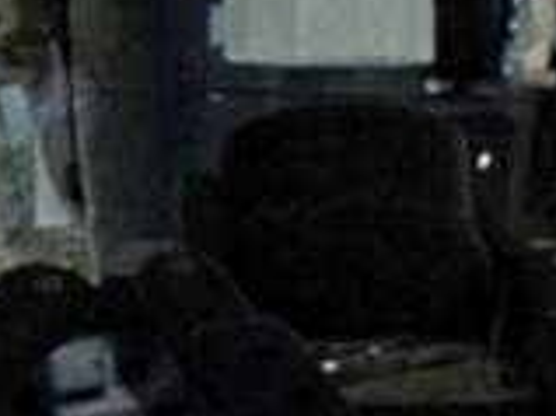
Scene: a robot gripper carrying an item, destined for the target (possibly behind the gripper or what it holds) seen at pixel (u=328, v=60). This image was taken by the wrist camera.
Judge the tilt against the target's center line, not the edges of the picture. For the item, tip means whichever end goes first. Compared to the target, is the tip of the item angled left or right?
Left.
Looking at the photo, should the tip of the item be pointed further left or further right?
It should be pointed further right.
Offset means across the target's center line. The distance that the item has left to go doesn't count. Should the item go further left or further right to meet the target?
left
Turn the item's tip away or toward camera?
toward
